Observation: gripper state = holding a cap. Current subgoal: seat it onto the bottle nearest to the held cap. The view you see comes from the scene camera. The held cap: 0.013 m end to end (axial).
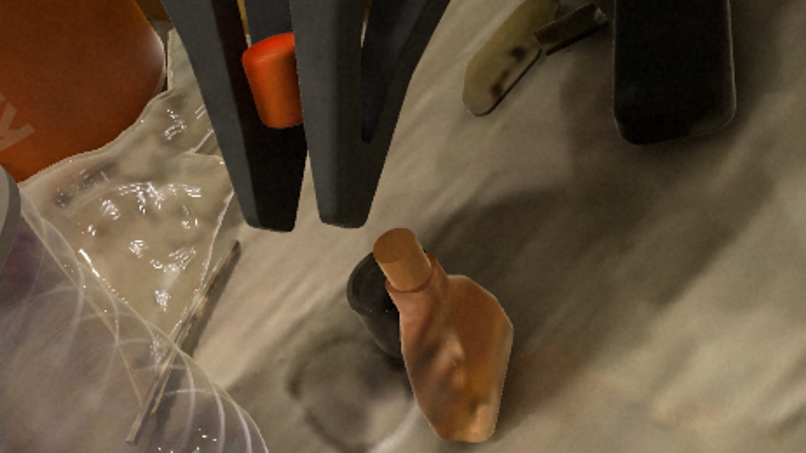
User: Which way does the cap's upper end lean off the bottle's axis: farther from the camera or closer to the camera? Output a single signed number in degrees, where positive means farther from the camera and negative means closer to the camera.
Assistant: 12
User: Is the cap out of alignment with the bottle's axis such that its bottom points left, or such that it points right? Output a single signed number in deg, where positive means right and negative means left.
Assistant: -13
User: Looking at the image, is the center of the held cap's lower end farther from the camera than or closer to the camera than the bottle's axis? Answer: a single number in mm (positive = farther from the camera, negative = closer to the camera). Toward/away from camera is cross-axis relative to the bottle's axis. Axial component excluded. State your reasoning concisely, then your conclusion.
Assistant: Bottom at (295, 114), bottle at (393, 245)
Gap along the axis ≈ 35.4 mm
Pushed straight on, it lands at (372, 236)
Its miss has a component of 18.2 px farther from the camera
Scale that way ≈ 3.31 px/mm
Offset = 18.2 / 3.31 = 5.5 mm
=> 5.5
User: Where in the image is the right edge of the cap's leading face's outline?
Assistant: (328, 102)
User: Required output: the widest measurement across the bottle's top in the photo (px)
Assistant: 46 px
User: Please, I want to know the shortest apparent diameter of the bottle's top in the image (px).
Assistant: 31 px
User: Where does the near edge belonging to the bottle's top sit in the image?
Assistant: (402, 258)
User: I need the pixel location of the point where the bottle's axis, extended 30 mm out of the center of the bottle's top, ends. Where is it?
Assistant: (331, 141)
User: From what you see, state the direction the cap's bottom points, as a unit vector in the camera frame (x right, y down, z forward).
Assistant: [0.29, 0.81, 0.51]
